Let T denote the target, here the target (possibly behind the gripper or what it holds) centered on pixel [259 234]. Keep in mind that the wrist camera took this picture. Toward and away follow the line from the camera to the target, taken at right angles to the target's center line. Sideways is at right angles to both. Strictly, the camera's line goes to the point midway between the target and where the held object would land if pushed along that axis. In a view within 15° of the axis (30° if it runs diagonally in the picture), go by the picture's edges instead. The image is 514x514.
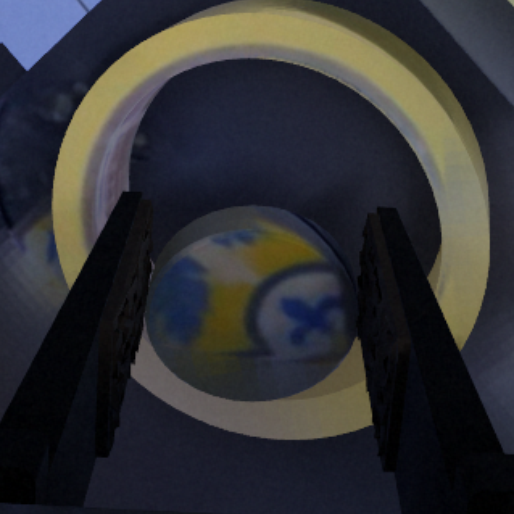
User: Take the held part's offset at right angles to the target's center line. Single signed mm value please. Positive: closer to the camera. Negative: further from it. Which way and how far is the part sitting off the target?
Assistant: -6.6
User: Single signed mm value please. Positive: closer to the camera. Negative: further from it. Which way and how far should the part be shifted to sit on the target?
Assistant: 6.6
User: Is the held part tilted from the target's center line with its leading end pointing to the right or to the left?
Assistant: Left
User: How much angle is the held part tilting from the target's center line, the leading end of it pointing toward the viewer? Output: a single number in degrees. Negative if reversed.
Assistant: 4
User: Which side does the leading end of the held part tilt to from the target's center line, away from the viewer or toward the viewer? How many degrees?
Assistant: 4° toward
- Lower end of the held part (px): (253, 286)
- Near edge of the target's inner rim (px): (343, 82)
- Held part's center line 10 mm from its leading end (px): (252, 318)
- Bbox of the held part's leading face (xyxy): [154, 202, 352, 364]
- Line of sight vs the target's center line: 28°
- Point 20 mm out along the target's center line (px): (234, 275)
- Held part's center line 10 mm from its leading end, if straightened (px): (241, 310)
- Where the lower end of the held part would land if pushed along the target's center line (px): (263, 267)
